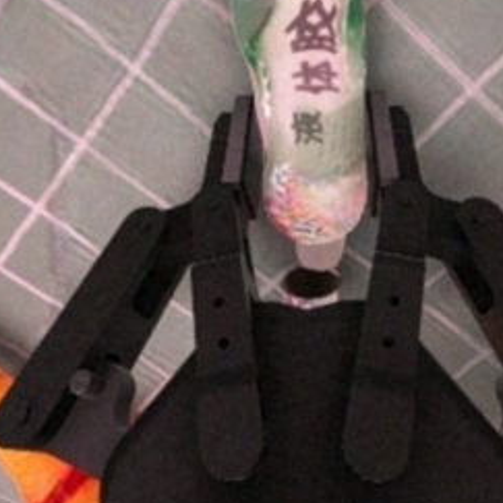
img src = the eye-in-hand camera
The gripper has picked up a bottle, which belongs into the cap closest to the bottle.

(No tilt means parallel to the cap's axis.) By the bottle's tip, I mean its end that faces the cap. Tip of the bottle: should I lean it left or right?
Left.
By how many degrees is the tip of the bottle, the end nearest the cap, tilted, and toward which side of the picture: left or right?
4° to the right
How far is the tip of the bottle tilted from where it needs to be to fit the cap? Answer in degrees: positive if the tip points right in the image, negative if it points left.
+4°
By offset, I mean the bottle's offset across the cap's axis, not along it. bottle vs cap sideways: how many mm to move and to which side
4.2 mm, left
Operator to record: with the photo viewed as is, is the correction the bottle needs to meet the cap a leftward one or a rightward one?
Leftward
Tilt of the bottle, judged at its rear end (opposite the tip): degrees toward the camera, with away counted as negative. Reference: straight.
4°
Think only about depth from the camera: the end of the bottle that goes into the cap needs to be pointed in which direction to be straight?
Toward the camera
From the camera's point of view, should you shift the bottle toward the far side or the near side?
The near side
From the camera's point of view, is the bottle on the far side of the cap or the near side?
The far side
